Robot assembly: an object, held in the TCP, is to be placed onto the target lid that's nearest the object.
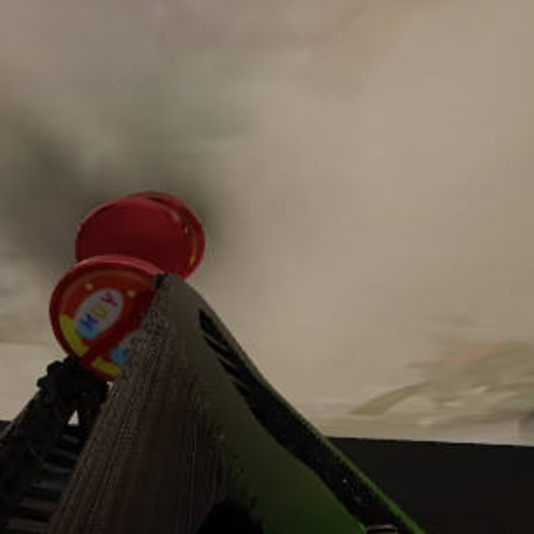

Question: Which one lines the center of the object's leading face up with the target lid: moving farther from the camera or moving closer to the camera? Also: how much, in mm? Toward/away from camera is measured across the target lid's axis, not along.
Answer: Closer, 2 mm
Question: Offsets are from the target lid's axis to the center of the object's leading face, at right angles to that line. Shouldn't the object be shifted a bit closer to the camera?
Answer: Yes
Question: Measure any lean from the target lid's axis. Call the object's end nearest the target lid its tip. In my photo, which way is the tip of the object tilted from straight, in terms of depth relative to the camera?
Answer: Away from the camera
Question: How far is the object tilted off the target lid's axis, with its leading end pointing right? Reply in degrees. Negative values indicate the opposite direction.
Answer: 13
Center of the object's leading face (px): x=122, y=324
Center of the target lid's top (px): x=133, y=257
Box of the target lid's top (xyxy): [75, 200, 191, 301]
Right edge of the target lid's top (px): x=191, y=263
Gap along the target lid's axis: 37 mm
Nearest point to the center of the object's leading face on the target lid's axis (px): x=128, y=320
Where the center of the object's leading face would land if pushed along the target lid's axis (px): x=128, y=262
